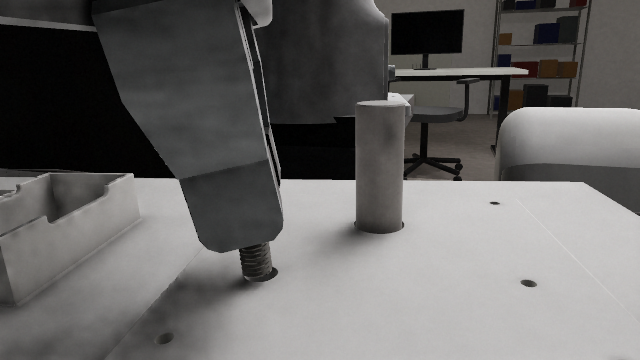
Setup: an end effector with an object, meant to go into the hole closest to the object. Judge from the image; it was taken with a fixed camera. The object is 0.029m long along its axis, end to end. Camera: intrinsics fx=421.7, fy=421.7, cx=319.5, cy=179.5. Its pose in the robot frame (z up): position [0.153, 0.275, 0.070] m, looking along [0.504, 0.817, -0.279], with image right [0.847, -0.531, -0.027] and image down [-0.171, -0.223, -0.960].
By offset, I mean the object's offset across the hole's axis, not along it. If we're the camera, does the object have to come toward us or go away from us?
away from us

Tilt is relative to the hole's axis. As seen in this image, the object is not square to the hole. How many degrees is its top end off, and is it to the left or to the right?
3 degrees, to the left

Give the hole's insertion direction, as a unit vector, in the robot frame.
[0.00, 0.00, -1.00]

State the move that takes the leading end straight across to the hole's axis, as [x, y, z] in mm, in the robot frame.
[1.6, 1.6, 0.0]

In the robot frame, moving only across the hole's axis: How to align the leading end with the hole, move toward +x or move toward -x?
+x

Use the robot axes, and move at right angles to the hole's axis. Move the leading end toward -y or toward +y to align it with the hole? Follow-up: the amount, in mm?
+y, 1.6 mm
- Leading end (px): (257, 270)
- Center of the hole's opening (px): (261, 273)
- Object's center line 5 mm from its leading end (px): (255, 254)
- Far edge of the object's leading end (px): (257, 263)
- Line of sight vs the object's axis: 61°
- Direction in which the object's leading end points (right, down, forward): [0.08, 0.95, 0.31]
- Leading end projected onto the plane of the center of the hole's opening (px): (258, 277)
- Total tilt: 4°
